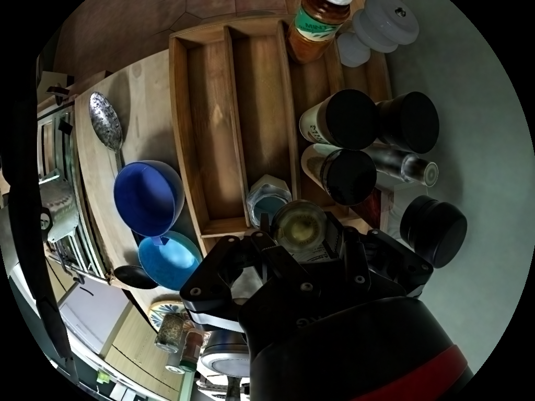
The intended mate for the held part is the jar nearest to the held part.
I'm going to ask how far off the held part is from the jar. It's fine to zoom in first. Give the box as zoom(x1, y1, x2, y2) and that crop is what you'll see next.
zoom(210, 160, 350, 300)
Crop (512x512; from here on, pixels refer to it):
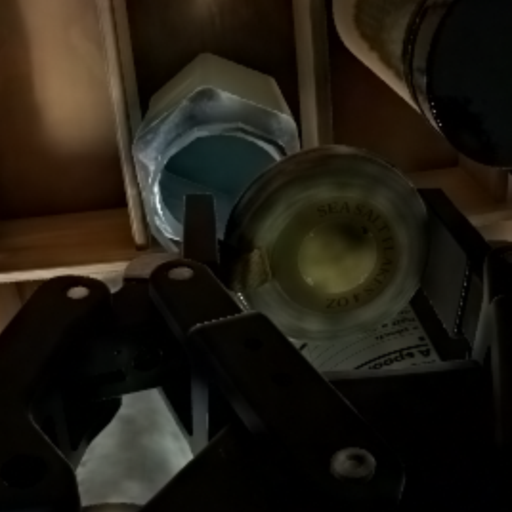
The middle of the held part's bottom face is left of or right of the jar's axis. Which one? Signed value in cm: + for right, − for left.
2.2
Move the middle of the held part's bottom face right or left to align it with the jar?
left
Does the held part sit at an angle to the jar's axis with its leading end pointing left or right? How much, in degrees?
1 deg left
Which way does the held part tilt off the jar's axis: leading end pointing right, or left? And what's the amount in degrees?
1 deg left
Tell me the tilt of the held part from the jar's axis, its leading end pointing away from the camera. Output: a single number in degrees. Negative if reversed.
3
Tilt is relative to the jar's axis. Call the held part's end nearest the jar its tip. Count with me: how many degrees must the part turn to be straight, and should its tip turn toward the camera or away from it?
3 degrees, toward the camera.
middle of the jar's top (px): (226, 204)
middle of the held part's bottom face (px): (327, 245)
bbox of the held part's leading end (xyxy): [223, 144, 426, 333]
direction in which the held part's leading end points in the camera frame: [-0.04, -0.27, 0.96]
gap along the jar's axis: 2.5 cm
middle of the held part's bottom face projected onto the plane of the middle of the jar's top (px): (309, 202)
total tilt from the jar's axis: 4 deg
